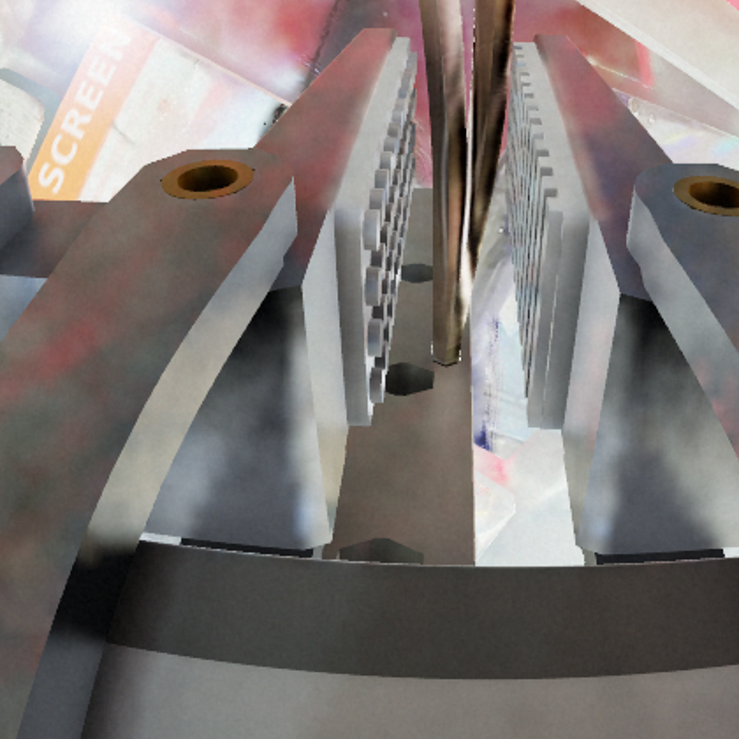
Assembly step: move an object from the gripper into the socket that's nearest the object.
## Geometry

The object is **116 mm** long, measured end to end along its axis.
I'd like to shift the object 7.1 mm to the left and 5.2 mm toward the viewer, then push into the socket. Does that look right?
Not yet. Swing the object's rear end 10° away from the viewer, pivoting on its leading end. Then make that move, and guide it straight in.
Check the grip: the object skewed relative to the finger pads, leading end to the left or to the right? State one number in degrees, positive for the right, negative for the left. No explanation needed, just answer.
-2
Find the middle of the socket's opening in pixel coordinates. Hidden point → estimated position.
(402, 378)
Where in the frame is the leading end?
(445, 357)
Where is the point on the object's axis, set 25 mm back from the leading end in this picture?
(454, 231)
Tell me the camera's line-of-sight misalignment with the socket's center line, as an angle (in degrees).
58
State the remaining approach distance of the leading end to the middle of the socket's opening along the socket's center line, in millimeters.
1.3 mm
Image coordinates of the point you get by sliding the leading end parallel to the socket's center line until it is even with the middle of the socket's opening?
(445, 363)
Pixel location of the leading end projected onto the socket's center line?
(402, 372)
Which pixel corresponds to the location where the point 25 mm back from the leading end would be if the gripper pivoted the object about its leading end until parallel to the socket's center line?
(450, 219)
